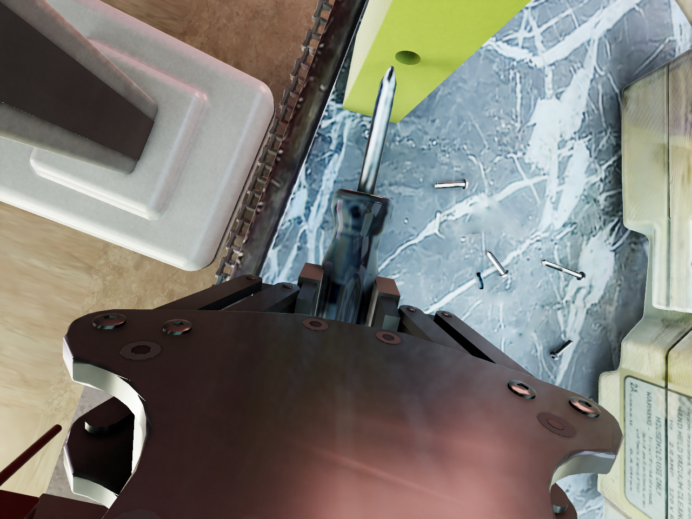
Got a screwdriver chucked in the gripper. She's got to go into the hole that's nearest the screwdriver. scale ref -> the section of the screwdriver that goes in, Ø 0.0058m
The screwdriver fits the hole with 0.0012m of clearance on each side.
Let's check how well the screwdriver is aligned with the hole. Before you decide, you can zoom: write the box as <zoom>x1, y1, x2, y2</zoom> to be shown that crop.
<zoom>350, 30, 470, 150</zoom>
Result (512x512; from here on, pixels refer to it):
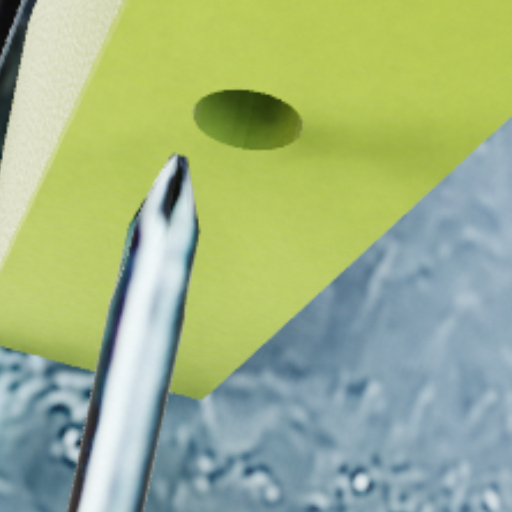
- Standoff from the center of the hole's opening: 2.6 mm
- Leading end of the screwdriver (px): [178, 156]
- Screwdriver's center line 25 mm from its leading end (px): [107, 502]

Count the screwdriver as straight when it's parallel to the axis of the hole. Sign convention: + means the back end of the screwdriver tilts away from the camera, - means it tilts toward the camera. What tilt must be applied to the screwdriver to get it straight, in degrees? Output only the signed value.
-6.8

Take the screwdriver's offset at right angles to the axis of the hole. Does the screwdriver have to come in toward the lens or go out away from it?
in

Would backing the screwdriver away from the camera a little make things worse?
Yes
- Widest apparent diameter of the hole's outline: 112 px
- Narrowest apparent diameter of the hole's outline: 59 px
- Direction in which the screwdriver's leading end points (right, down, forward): [0.20, -0.96, -0.18]

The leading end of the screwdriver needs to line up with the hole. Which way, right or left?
Right

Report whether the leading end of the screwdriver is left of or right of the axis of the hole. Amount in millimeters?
Left, 4.4 mm
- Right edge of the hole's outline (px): [303, 131]
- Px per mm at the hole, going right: 13.8
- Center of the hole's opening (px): [247, 120]
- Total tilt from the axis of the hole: 6.8 degrees
